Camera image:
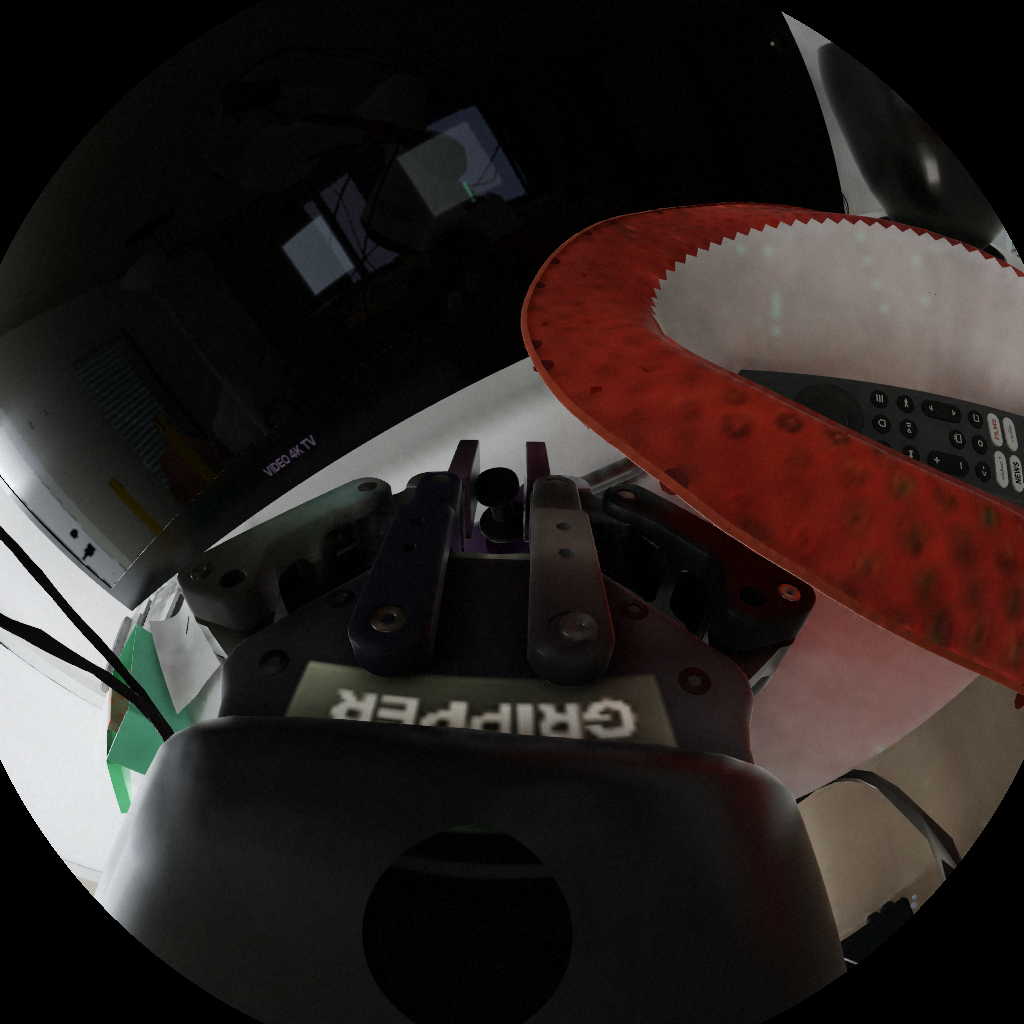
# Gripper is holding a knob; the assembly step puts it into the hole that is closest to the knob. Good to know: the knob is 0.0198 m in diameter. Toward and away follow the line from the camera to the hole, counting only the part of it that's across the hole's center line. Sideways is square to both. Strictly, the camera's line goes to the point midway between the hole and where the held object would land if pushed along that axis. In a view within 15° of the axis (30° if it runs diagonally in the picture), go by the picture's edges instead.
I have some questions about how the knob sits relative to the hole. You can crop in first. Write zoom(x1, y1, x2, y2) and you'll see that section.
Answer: zoom(430, 450, 560, 580)
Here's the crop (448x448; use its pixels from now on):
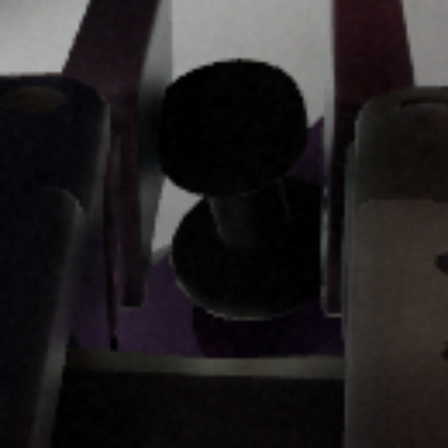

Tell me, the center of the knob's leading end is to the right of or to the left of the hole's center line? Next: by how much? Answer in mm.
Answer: 1.1 mm right

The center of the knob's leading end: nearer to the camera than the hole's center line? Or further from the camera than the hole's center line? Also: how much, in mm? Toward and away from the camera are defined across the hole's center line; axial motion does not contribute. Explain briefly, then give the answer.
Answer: Leading end at (262, 254), hole at (277, 290)
Gap along the axis ≈ 4.5 mm
Pushed straight in, it lands at (280, 277)
Its miss has a component of 8.3 px further from the camera
Scale that way ≈ 6.2 px/mm
Offset = 8.3 / 6.2 = 1.3 mm
Final answer: 1.3 mm further

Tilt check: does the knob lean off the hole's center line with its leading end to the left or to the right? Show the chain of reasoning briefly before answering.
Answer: Leading end at (262, 254)
20 mm back along its center line: (227, 121)
If it were straight, that would be at (174, 140)
The difference has a component of 52.9 px to the right
At about 9.9 px/mm, that's 52.9 / 9.9 = 5.3 mm
Its upper end leans asin(5.3 / 20) = 15° that way, so its leading end points to the left
Final answer: left
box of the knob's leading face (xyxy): [175, 191, 350, 323]
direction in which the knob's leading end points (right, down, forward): [0.17, 0.69, 0.70]
